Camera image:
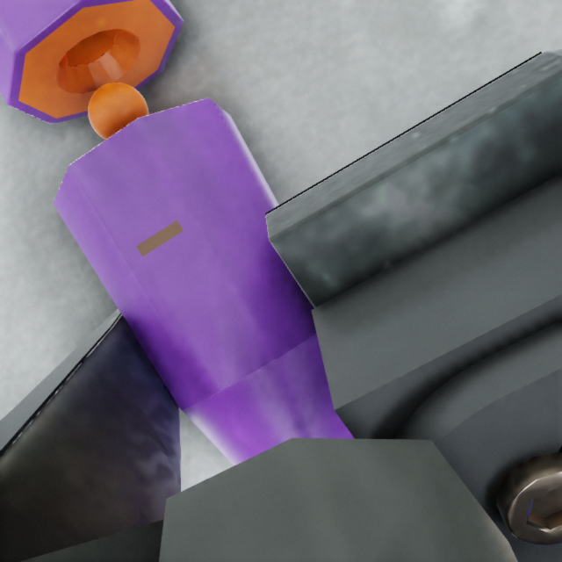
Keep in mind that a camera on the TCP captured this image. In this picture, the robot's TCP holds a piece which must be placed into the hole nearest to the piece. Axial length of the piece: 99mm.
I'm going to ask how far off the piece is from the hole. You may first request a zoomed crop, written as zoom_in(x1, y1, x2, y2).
zoom_in(0, 0, 310, 310)
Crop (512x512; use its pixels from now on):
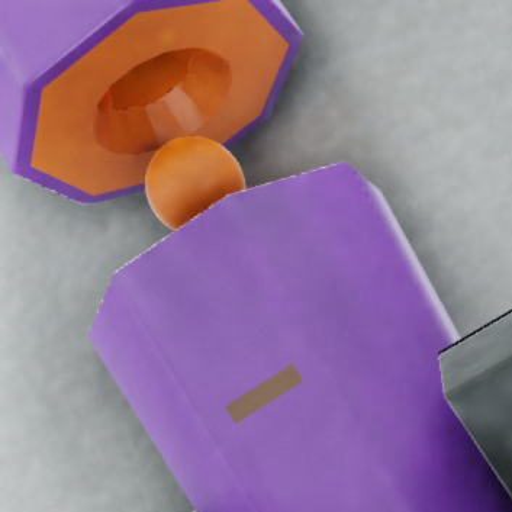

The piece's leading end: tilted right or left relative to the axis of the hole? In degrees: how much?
right, 2°

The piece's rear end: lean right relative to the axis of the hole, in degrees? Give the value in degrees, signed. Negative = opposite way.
-2

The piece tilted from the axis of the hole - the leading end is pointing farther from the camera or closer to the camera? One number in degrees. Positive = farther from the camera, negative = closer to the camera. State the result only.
-4

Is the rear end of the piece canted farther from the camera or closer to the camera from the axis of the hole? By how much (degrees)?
farther, 4°
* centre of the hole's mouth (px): (163, 102)
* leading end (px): (172, 145)
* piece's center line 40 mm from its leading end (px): (348, 451)
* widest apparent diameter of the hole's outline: 148 px
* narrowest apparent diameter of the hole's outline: 81 px
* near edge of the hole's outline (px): (140, 65)
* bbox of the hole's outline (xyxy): [95, 49, 227, 151]
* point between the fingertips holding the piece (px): (370, 451)
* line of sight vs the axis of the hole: 60°
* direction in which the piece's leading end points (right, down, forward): [-0.50, -0.86, 0.05]
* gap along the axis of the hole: 4.9 mm
